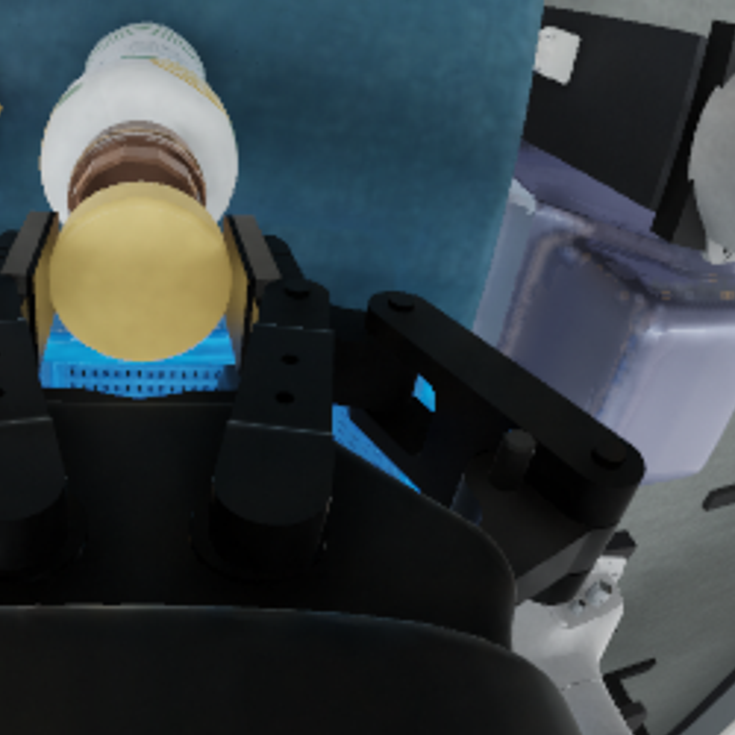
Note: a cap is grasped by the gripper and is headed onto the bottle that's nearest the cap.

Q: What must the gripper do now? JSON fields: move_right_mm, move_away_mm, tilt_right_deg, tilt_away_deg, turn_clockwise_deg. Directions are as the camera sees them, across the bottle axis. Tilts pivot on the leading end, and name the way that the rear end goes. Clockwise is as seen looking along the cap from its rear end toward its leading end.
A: {"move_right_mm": -1.7, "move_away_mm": -3.1, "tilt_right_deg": 0, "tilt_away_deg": 0, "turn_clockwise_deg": 0}
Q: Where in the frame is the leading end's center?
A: (140, 261)
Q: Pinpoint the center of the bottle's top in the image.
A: (135, 219)
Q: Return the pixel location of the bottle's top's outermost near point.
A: (138, 155)
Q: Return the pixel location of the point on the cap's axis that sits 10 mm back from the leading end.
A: (140, 280)
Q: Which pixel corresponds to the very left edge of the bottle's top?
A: (69, 216)
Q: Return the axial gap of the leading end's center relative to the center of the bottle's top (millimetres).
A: 18.8
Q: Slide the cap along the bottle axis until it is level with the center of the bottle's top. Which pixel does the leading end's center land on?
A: (141, 230)
